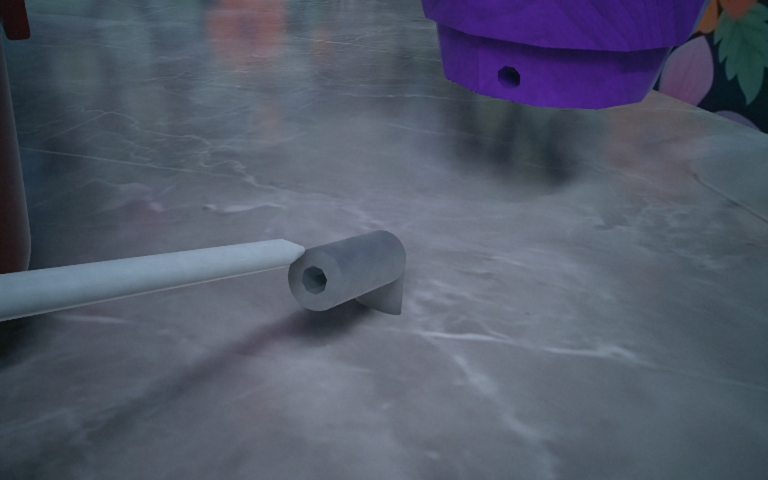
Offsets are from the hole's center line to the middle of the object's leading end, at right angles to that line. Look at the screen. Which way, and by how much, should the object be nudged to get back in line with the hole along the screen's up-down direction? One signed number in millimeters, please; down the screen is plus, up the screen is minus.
+8 mm
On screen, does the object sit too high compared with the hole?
Yes
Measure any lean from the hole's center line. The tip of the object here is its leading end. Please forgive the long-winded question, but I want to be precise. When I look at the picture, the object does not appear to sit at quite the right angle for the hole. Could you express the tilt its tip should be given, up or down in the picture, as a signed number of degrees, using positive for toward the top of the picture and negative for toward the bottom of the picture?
+3°
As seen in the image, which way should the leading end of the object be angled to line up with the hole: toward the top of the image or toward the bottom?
top
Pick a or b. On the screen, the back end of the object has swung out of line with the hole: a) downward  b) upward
b
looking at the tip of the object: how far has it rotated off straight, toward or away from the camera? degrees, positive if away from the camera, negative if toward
+2°
